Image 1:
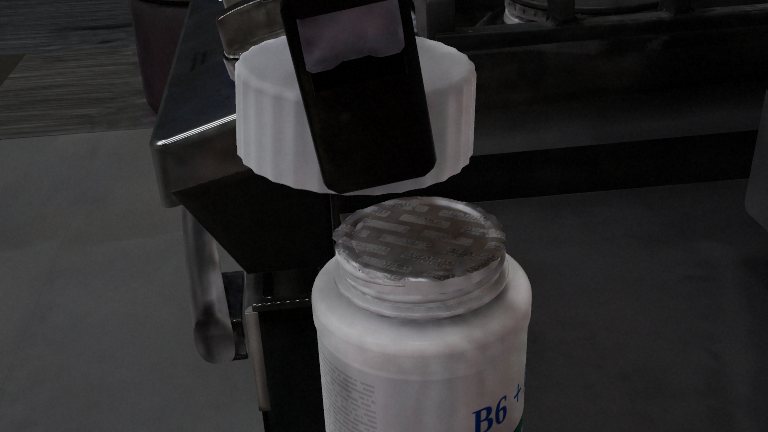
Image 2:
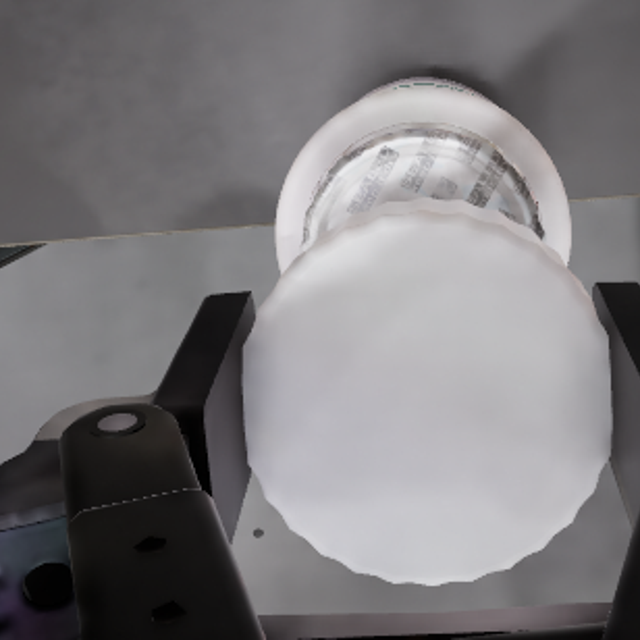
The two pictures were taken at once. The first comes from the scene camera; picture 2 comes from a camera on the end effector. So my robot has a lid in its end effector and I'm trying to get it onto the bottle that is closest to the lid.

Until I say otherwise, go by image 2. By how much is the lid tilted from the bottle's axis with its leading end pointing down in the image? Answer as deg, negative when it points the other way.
3
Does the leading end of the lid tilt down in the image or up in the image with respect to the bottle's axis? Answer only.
down
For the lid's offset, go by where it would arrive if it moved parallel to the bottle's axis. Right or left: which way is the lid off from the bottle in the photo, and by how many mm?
Right, 0.9 mm
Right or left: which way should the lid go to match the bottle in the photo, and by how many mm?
Left, 0.9 mm
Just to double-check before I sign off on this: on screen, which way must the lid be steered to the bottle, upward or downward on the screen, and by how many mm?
Upward, 13.9 mm
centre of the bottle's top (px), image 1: x=419, y=233
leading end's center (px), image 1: x=355, y=145
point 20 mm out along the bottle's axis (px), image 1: x=418, y=155
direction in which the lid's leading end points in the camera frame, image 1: [-0.03, 0.89, 0.45]
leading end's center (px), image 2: x=429, y=371
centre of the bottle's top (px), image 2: x=423, y=252
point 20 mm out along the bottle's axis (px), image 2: x=423, y=274
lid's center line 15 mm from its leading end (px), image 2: x=427, y=395
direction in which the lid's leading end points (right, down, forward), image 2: [0.00, -0.10, 1.00]
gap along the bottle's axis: 23.4 mm
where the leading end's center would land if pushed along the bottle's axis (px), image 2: x=429, y=333
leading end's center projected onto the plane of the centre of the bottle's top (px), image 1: x=359, y=238
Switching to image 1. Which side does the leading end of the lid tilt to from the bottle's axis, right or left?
left
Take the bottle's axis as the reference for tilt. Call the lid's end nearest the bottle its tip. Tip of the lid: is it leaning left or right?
Left.
